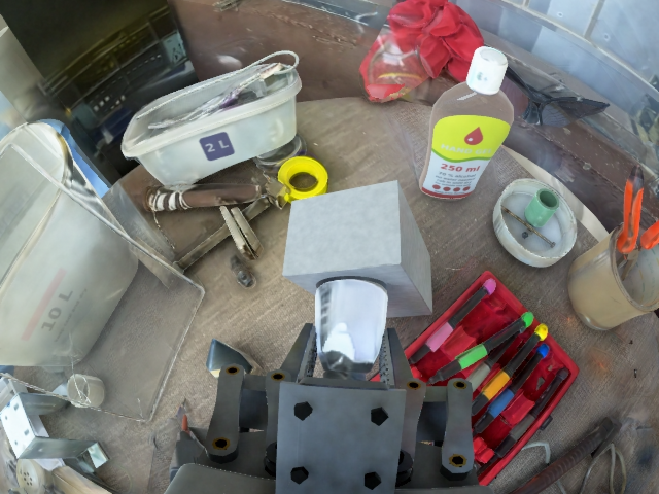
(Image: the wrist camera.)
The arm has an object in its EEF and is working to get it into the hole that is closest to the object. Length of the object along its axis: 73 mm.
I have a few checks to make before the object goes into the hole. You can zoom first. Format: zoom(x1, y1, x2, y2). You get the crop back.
zoom(270, 210, 460, 400)
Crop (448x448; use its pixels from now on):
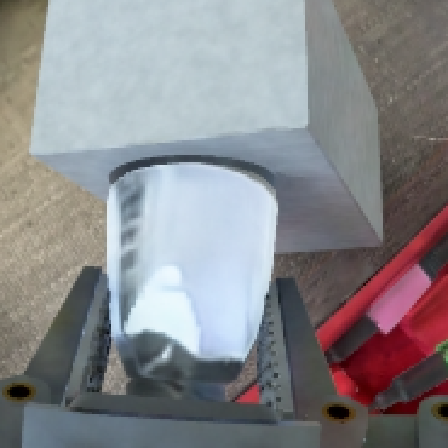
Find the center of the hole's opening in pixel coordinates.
(191, 181)
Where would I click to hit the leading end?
(192, 187)
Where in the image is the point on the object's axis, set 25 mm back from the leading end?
(188, 282)
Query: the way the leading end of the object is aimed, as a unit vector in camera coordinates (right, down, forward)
[0.06, -0.90, 0.43]
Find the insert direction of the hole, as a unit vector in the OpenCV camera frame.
[0.06, -0.91, 0.42]
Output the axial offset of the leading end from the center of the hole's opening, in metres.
0.0029 m
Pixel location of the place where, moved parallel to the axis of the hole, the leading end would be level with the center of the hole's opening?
(192, 176)
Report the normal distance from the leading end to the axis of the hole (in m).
0.0044 m
